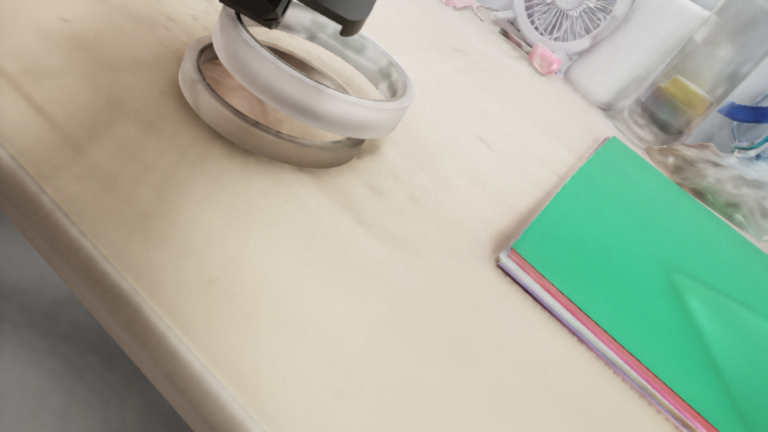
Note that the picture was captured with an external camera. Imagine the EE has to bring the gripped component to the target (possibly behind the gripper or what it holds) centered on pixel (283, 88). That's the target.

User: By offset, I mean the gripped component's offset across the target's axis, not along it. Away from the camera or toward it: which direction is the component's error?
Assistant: Away from the camera.

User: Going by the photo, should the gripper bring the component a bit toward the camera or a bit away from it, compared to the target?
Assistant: A bit toward the camera, 12.9 mm.

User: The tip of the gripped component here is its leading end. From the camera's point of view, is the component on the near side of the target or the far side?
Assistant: The far side.

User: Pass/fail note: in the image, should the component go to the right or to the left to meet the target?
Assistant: To the left

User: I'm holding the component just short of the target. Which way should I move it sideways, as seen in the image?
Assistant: Left.
